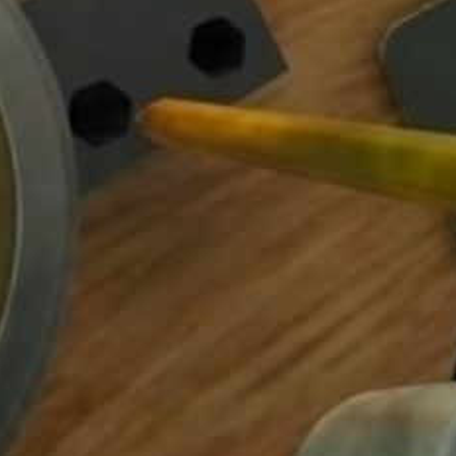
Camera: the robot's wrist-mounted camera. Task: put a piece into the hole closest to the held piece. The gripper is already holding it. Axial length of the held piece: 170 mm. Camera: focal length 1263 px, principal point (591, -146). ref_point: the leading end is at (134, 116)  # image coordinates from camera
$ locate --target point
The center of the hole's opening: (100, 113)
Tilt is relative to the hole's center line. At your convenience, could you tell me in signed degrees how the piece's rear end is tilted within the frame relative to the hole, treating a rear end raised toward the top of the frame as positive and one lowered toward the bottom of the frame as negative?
-4°
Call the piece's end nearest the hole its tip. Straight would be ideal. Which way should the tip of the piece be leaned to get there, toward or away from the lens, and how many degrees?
Toward the lens, 4°
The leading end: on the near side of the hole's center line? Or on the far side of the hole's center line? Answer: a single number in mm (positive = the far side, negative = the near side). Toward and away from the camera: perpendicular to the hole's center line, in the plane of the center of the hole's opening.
-3.3
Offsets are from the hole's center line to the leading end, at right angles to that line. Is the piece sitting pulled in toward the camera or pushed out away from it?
Pulled in toward the camera, 3.3 mm.
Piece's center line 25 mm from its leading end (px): (177, 123)
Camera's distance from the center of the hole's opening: 27.4 cm
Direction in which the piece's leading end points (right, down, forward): [-0.57, 0.12, 0.81]
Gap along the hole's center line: 29.4 mm
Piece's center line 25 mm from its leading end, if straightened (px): (188, 112)
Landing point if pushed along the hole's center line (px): (82, 119)
